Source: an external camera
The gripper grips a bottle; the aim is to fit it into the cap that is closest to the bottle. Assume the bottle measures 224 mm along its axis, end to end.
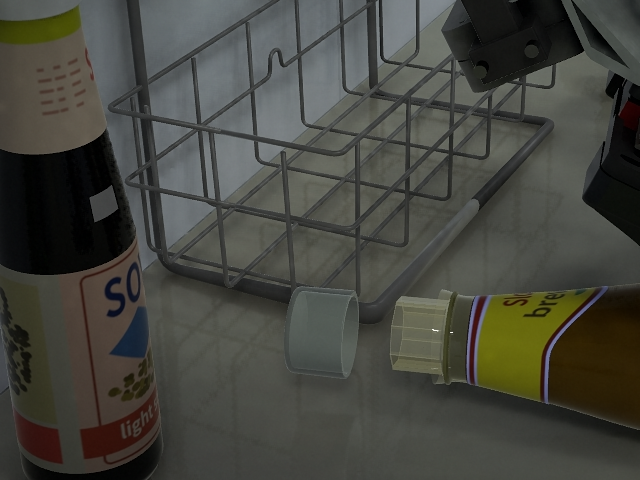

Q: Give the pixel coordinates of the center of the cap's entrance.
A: (350, 334)
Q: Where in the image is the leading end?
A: (396, 332)
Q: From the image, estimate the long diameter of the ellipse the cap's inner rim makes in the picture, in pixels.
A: 77 px
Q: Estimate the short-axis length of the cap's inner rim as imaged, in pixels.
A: 14 px
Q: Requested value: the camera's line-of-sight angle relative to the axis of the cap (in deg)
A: 79°
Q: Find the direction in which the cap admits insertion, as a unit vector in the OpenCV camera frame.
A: [-0.97, -0.08, 0.21]
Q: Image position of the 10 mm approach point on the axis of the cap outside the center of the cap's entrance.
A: (377, 337)
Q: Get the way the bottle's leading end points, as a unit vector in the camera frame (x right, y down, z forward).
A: [-0.97, -0.08, 0.23]
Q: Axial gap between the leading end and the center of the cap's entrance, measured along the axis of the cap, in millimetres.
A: 17 mm
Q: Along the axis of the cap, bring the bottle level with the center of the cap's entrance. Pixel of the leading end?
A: (349, 328)
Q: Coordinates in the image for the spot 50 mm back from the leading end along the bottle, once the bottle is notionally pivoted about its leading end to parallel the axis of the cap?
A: (538, 346)
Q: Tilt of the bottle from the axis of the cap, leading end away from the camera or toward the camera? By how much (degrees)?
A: Away, 1°
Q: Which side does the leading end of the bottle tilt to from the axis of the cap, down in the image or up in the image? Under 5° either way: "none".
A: none
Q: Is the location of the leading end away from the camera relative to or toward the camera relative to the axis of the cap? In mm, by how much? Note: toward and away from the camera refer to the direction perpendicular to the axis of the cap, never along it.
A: Toward, 2 mm
